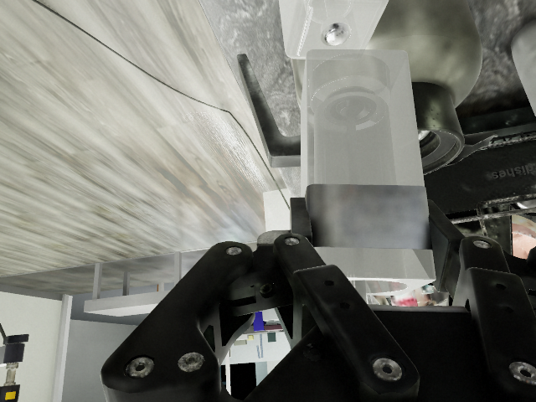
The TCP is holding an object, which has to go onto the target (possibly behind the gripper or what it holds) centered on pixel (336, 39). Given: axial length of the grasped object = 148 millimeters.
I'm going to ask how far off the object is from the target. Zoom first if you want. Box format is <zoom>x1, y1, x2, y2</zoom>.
<zoom>270, 20, 420, 170</zoom>
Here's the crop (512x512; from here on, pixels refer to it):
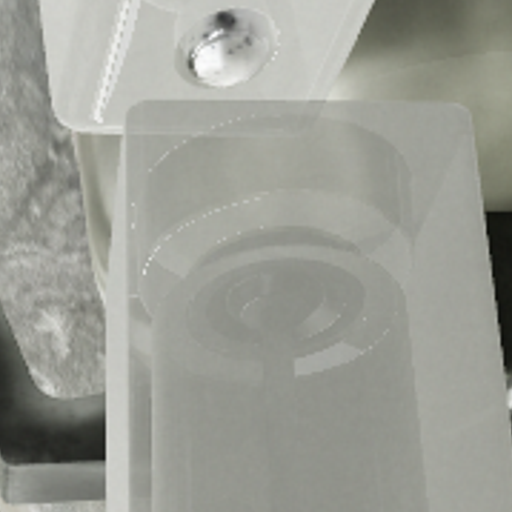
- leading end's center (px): (269, 209)
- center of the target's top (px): (228, 64)
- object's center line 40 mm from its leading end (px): (283, 444)
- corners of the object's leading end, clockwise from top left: (125, 95), (477, 98), (385, 302), (104, 298)
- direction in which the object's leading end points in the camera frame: [0.03, -0.93, 0.36]
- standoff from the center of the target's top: 25.1 mm
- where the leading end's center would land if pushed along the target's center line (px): (244, 81)
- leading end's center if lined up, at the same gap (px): (253, 194)
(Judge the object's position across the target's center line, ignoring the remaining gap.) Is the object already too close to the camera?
No
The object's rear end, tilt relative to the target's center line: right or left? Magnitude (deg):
left, 6°
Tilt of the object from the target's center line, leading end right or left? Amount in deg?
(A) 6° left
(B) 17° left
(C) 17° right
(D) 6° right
D
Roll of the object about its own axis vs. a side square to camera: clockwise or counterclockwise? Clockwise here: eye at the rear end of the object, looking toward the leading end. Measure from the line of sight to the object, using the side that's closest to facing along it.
clockwise
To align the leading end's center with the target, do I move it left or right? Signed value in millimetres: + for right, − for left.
-1.9
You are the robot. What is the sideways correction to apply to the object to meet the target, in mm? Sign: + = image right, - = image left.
-1.9 mm
